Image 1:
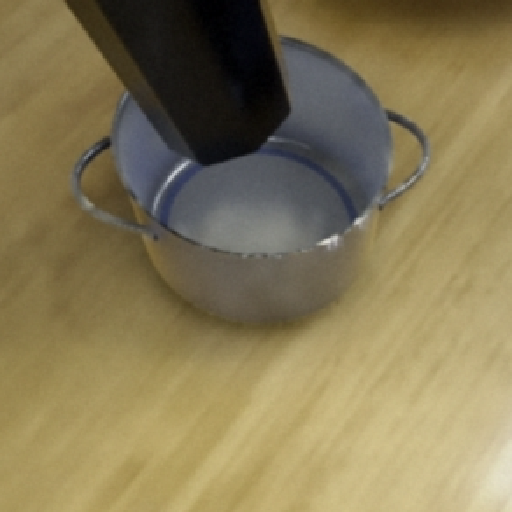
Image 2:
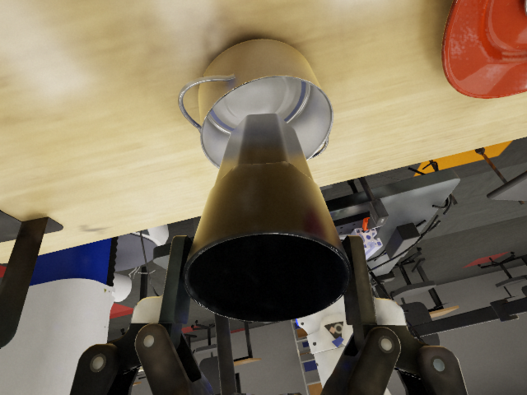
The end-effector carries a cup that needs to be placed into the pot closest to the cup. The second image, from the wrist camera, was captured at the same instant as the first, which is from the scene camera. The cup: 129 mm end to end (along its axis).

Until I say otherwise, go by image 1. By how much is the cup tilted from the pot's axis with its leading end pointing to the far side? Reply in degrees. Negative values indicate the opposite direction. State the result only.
-5

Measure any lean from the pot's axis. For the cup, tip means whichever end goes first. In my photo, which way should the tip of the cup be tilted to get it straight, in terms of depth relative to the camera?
Away from the camera

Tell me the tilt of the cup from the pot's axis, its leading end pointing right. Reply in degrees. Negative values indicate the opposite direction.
19

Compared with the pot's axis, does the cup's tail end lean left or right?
left
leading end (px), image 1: (228, 112)
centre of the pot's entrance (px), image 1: (255, 137)
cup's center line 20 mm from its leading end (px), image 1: (206, 65)
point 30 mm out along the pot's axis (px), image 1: (251, 73)
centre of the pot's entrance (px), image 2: (268, 137)
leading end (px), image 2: (263, 143)
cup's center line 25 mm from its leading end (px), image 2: (263, 160)
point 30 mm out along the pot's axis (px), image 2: (276, 163)
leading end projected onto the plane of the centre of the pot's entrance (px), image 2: (260, 132)
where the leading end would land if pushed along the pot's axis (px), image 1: (231, 138)

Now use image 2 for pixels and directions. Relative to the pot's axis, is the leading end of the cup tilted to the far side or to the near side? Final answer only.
far side
